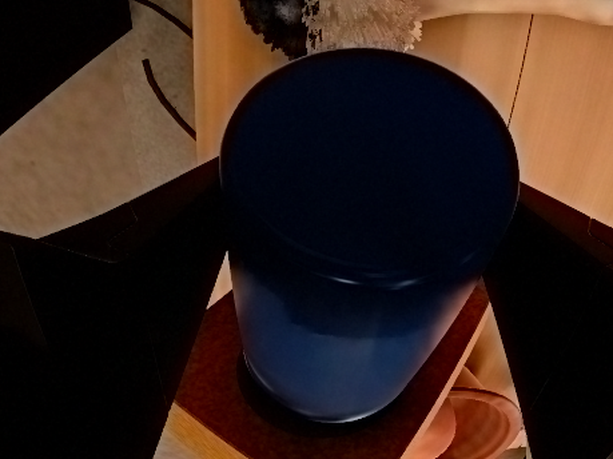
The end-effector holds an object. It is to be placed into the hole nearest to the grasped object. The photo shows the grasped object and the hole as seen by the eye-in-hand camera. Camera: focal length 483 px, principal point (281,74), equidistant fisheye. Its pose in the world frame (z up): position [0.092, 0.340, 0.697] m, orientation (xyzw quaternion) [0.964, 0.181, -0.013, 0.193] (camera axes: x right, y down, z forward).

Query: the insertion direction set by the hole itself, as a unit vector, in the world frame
[0.36, -0.93, 0.00]

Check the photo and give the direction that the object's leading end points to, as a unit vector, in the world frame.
[0.31, -0.88, -0.34]

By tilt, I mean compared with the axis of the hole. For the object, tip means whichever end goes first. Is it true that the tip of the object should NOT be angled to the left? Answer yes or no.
yes

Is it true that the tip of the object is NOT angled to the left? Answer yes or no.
no

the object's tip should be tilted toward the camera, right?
yes

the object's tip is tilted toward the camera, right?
no

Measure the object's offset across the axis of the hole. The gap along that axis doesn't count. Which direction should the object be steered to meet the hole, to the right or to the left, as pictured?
It should be steered to the left.

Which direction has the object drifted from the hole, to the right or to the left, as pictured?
It has drifted to the right.

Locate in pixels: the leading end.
(332,338)

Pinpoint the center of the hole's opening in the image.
(322,365)

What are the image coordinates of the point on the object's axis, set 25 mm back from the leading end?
(338,314)

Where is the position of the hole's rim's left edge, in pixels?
(238,356)

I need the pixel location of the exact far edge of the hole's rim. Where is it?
(327,304)

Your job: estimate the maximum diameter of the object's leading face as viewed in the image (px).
176

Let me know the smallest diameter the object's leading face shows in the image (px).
161

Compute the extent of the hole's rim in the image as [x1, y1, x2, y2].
[236, 304, 406, 437]

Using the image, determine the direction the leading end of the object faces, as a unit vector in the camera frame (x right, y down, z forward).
[0.02, 0.74, 0.67]

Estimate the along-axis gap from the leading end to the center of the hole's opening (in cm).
1.68

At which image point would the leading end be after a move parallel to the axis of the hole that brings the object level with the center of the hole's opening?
(329,365)

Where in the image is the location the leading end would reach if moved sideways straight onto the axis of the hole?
(324,338)

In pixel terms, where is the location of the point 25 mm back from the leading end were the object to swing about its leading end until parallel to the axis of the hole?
(336,290)
